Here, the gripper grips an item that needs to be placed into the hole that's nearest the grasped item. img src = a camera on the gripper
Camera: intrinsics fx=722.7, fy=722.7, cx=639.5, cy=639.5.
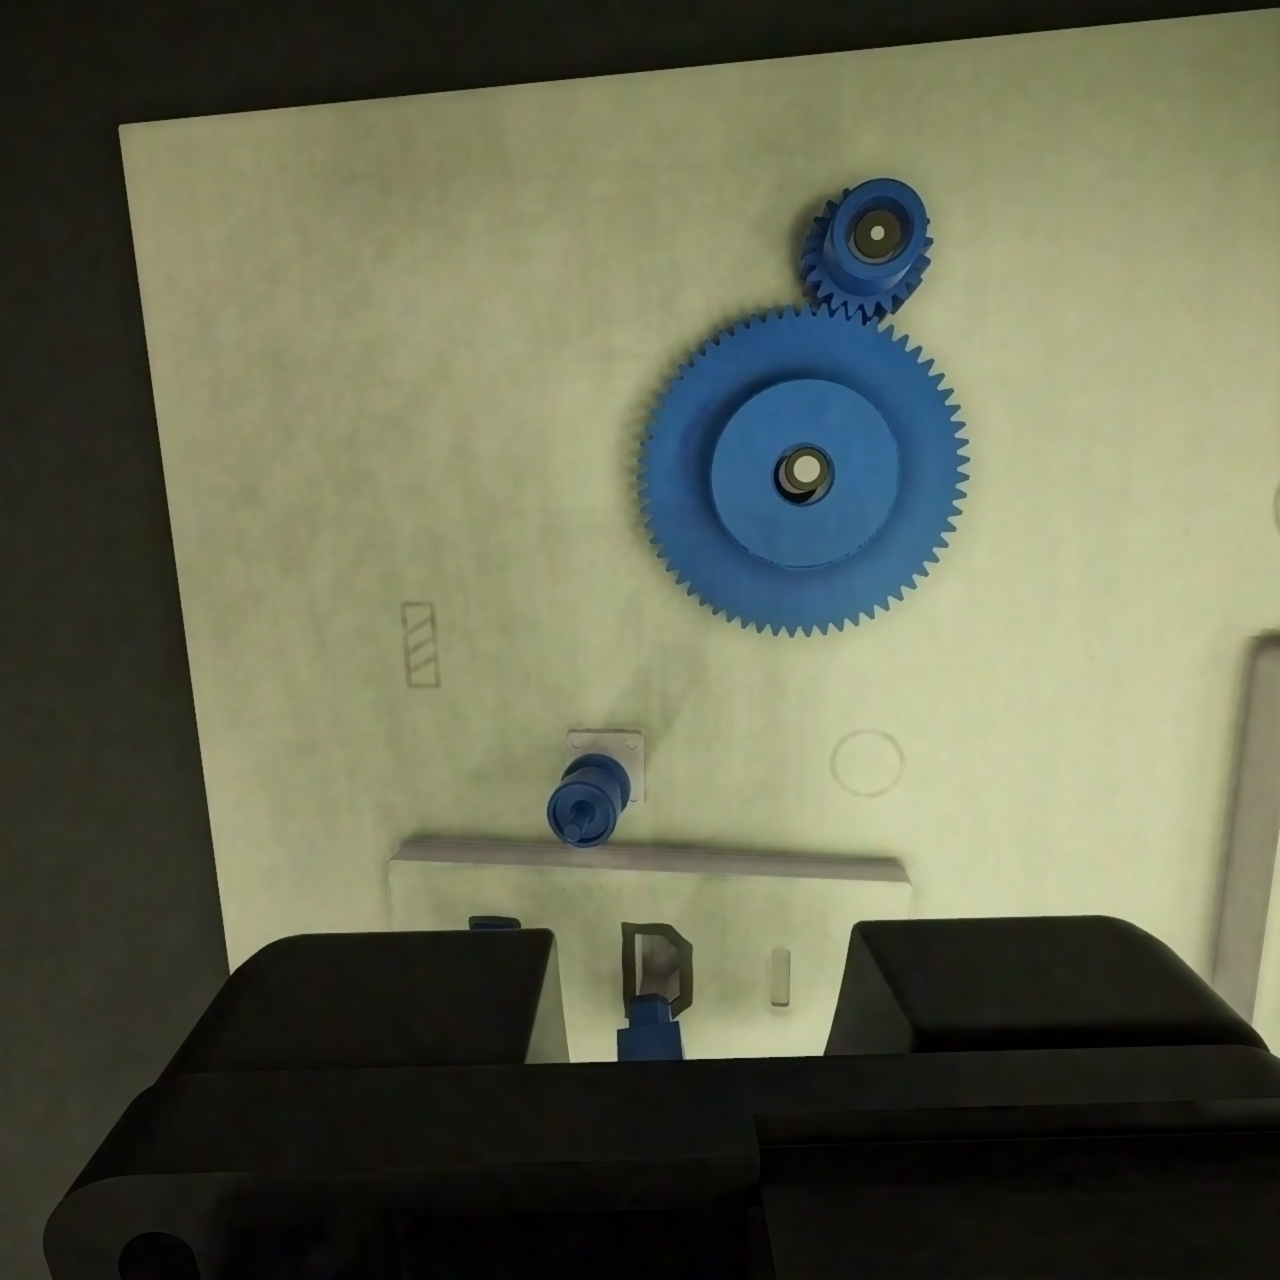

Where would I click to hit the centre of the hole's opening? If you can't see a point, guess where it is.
(657, 973)

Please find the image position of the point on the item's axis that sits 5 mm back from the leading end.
(655, 1044)

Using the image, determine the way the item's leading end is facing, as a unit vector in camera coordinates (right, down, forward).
[-0.03, -0.29, 0.96]

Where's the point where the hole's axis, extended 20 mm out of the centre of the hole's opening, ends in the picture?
(646, 1036)

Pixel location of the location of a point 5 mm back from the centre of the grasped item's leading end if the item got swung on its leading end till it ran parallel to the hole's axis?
(651, 1041)

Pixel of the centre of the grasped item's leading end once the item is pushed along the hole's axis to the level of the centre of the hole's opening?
(658, 995)

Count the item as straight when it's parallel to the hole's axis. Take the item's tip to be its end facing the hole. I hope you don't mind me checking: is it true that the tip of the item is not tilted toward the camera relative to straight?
No

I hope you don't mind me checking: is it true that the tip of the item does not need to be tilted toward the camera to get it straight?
Yes

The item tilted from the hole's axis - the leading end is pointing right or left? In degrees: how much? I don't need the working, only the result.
Left, 10°

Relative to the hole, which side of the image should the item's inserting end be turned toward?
Right

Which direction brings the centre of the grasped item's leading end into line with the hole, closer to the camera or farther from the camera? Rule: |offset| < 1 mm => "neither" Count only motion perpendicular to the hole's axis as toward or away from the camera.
Closer
